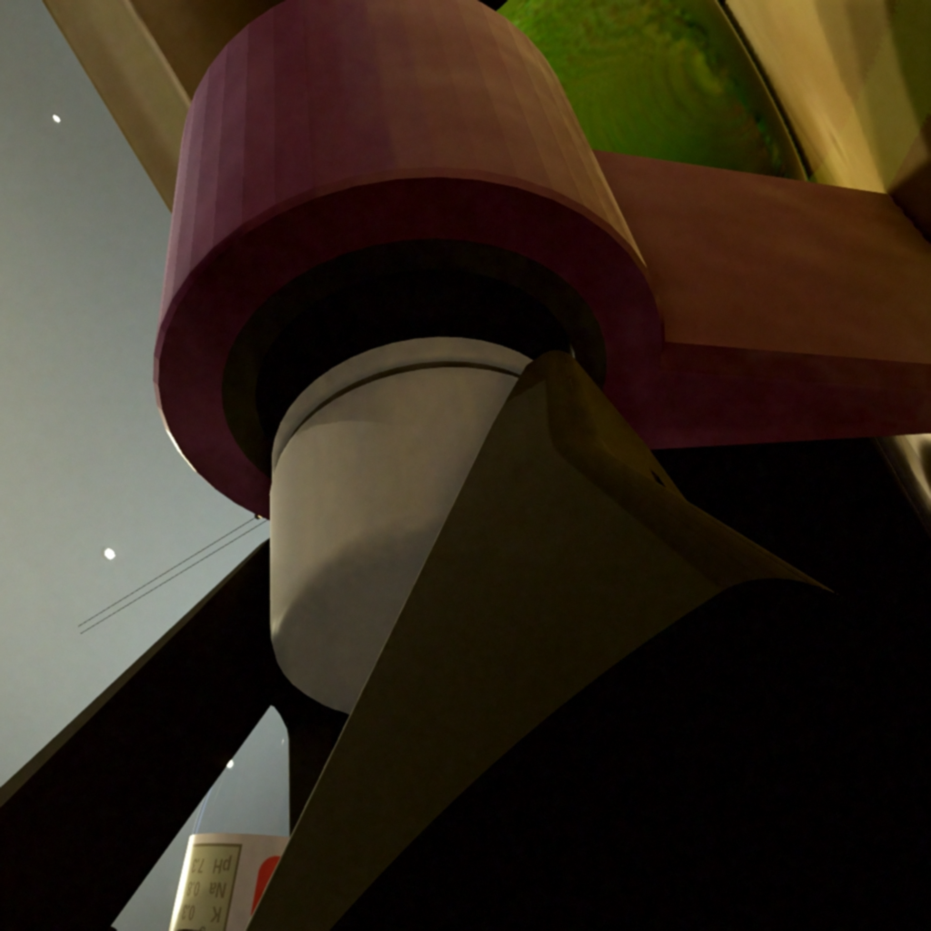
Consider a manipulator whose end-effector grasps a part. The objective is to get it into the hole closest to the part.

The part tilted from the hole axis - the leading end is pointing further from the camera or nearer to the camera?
Further
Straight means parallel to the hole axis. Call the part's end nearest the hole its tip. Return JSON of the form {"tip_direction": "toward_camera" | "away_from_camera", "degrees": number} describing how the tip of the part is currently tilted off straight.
{"tip_direction": "away_from_camera", "degrees": 3.4}
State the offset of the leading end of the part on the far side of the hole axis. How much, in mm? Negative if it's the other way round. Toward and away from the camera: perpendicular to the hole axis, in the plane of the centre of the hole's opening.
+4.5
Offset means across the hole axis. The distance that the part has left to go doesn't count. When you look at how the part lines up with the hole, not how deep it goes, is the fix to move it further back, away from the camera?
No
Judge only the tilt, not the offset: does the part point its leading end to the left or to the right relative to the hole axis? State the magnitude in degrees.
Left, 1.0°
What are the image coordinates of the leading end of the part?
x=427, y=456
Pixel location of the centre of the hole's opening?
x=419, y=400
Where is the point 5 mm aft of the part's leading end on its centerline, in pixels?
x=434, y=493
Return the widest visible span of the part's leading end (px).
306 px
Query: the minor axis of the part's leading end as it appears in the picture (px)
211 px
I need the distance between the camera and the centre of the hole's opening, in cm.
8.2 cm
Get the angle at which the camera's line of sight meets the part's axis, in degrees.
46.7°
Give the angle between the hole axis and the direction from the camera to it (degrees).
46.2°
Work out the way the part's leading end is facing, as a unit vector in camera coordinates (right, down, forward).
[-0.16, -0.72, 0.67]
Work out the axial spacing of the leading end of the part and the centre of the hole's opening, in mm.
3.5 mm
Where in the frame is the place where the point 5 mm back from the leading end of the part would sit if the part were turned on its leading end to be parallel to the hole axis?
x=433, y=495
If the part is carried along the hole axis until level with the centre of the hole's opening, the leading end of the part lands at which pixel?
x=423, y=430
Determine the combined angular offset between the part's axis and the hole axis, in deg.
3.6°
